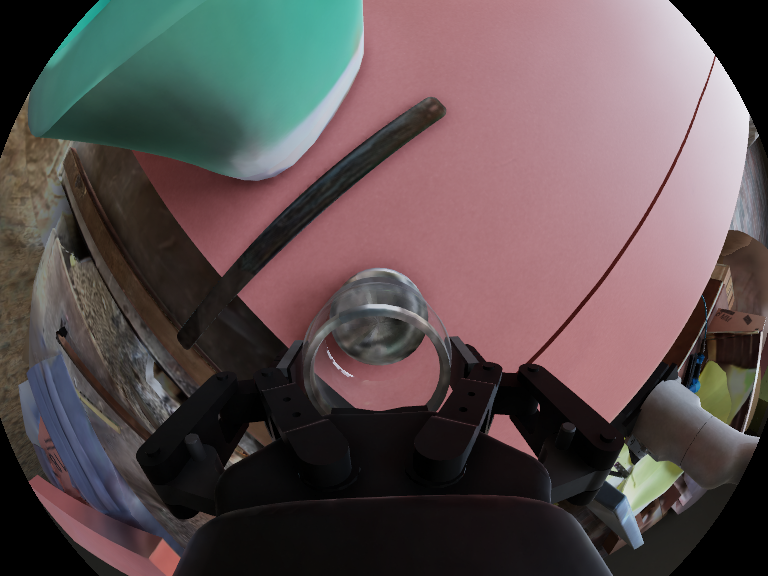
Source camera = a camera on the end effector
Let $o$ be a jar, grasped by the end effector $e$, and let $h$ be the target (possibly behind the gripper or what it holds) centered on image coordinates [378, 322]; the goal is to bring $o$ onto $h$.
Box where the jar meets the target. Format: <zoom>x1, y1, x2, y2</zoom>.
<zoom>300, 240, 470, 410</zoom>
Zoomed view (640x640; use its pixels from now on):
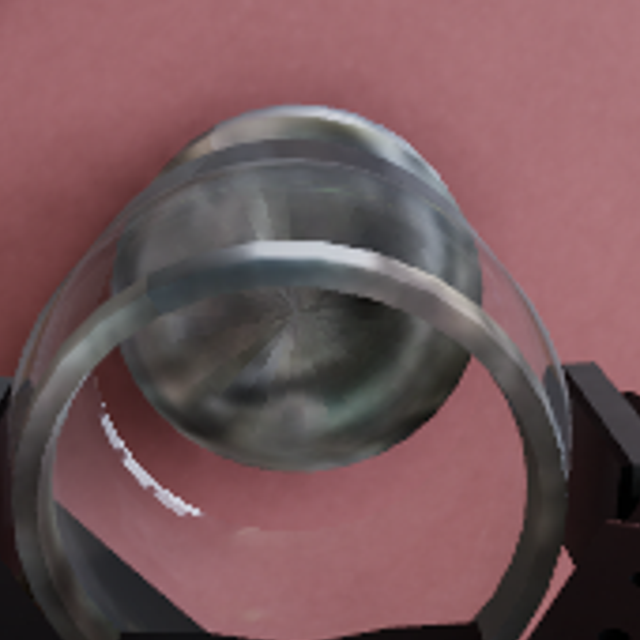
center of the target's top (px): (295, 310)
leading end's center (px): (290, 356)
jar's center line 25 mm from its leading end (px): (289, 410)
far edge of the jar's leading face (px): (281, 539)
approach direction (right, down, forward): [-0.01, -0.17, 0.98]
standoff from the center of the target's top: 11 mm
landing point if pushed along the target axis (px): (291, 335)
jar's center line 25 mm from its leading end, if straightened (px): (287, 412)

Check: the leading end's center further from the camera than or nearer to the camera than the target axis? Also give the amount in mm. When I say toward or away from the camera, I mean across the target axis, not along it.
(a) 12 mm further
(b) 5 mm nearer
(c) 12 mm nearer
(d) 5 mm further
d
